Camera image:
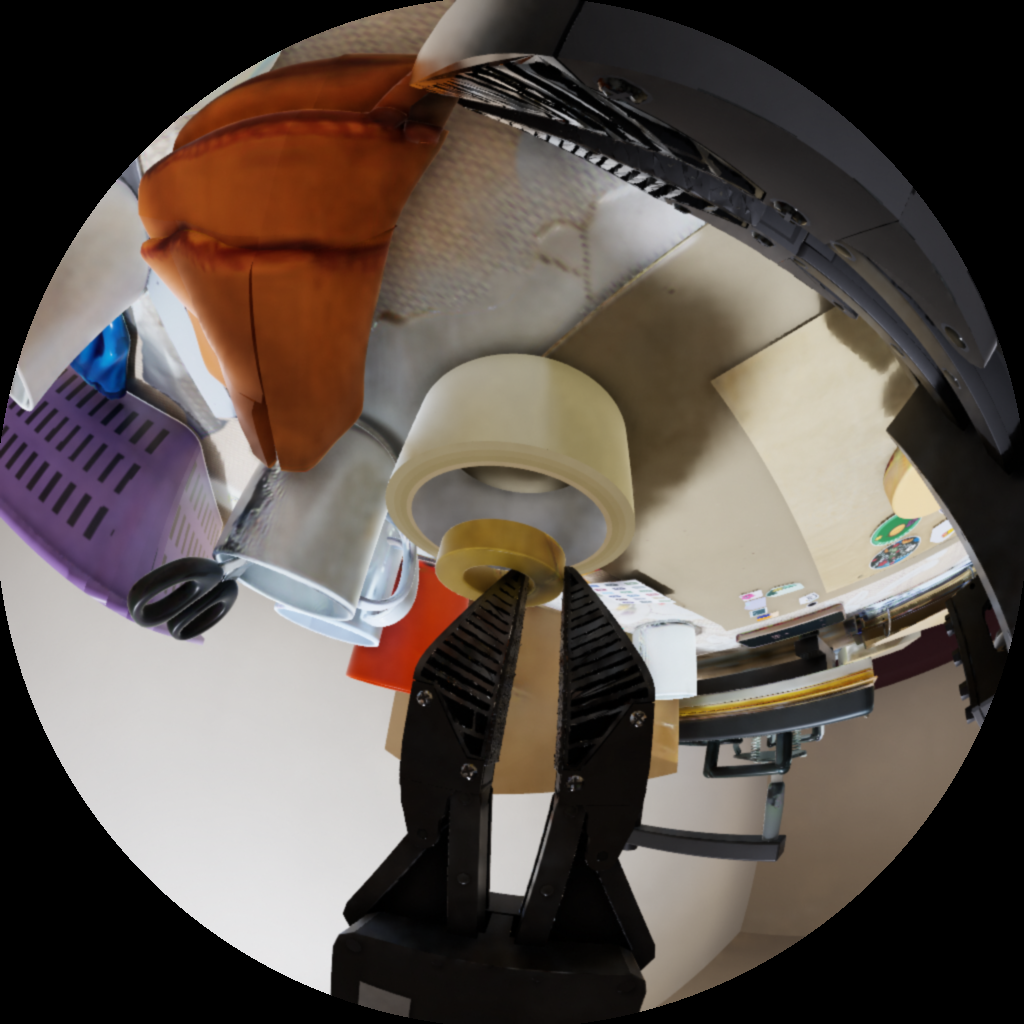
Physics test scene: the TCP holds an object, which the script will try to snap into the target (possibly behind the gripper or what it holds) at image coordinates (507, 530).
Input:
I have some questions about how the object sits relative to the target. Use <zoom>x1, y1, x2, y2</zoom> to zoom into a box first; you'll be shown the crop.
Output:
<zoom>330, 370, 660, 700</zoom>
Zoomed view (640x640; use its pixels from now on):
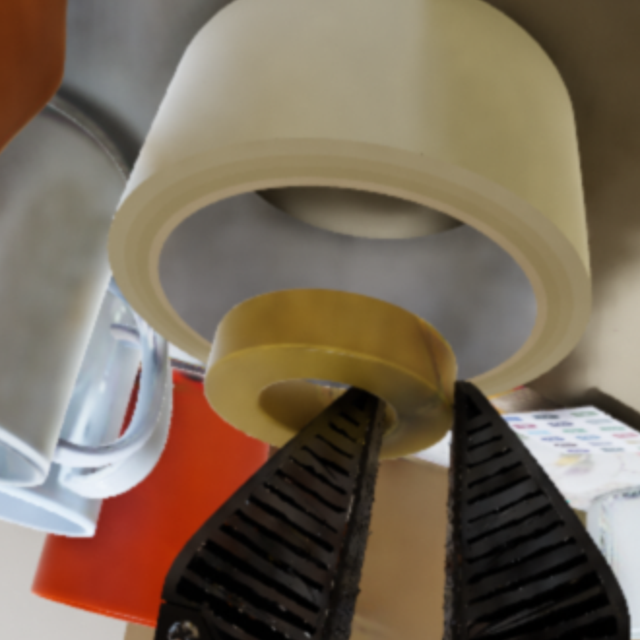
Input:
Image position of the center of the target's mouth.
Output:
(343, 311)
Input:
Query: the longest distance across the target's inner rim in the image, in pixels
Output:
382 px
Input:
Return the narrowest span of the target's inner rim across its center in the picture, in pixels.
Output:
199 px
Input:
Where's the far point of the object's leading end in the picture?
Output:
(327, 409)
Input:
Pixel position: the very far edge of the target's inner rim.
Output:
(332, 387)
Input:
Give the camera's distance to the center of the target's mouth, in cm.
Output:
13.7 cm
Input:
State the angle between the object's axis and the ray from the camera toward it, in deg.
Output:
60.6 deg
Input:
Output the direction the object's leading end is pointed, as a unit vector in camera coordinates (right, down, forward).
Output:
[0.13, -0.79, 0.59]
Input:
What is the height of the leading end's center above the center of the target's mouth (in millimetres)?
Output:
9.7 mm
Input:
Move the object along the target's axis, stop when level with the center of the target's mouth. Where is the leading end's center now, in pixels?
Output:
(341, 315)
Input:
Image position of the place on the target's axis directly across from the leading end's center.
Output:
(337, 354)
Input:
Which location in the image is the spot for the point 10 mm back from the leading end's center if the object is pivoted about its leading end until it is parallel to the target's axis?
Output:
(328, 405)
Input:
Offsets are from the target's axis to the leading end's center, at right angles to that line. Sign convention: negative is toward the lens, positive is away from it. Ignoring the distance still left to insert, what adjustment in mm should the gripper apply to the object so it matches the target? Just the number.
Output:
-1.6
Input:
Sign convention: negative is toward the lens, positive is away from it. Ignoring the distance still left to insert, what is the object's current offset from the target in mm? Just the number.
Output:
1.6
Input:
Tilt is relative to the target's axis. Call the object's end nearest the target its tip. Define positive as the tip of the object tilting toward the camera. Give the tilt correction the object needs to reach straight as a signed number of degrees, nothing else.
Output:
3.4
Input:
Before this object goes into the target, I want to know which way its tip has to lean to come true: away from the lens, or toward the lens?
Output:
Toward the lens
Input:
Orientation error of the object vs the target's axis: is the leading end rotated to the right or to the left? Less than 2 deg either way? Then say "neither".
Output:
neither
